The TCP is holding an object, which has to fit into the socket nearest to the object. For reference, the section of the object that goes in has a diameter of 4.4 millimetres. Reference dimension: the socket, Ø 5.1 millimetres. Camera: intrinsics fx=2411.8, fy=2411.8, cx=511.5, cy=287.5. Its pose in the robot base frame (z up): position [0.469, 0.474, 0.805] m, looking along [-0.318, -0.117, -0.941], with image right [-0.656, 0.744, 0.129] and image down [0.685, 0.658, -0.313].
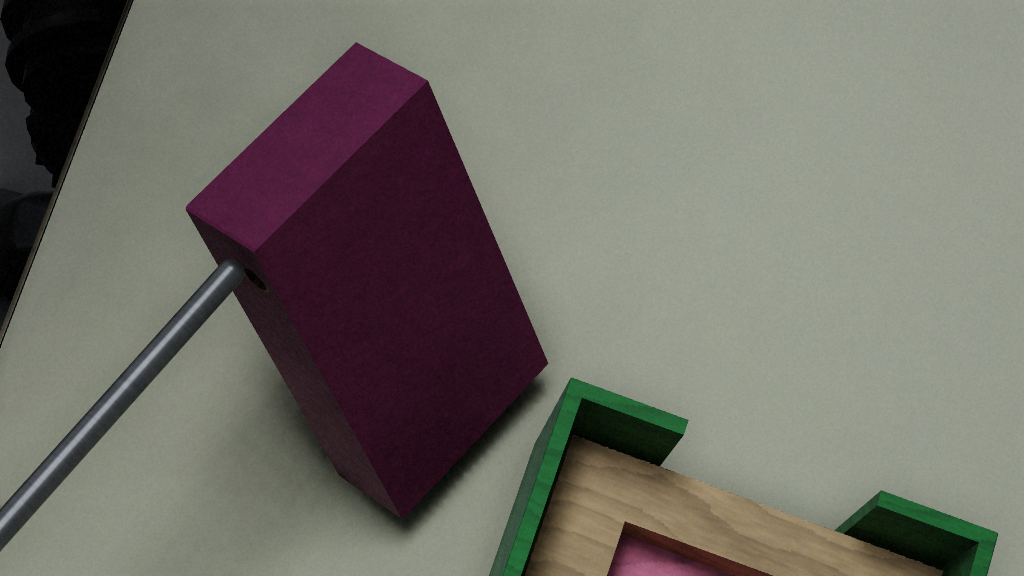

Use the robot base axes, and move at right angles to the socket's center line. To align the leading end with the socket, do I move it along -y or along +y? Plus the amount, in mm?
2.3 mm +y

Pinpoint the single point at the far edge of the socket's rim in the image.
[252, 281]

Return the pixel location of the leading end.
[239, 262]

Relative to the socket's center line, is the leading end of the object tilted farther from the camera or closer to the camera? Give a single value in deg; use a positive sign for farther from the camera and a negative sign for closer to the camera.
3

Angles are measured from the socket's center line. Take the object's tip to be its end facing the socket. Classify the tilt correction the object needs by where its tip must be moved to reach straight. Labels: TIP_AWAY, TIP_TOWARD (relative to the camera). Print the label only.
TIP_TOWARD

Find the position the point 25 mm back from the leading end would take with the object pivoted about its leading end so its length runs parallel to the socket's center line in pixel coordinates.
[130, 370]

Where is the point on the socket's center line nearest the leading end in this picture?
[248, 285]

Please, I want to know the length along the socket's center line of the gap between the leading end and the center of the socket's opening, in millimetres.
1.5

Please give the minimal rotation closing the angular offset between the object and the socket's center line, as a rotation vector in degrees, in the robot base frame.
[0, 2, -4]

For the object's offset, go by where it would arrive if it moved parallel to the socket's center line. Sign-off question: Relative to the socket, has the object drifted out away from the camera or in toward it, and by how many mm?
In toward the camera, 6.3 mm

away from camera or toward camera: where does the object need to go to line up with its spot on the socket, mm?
away from camera, 6.3 mm

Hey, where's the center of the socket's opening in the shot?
[254, 279]

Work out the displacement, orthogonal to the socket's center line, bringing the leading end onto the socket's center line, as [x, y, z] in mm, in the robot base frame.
[0.0, 2.3, -6.9]

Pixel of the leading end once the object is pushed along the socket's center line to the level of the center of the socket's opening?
[245, 256]

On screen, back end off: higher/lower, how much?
Lower, 3°

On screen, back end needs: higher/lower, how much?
Higher, 3°
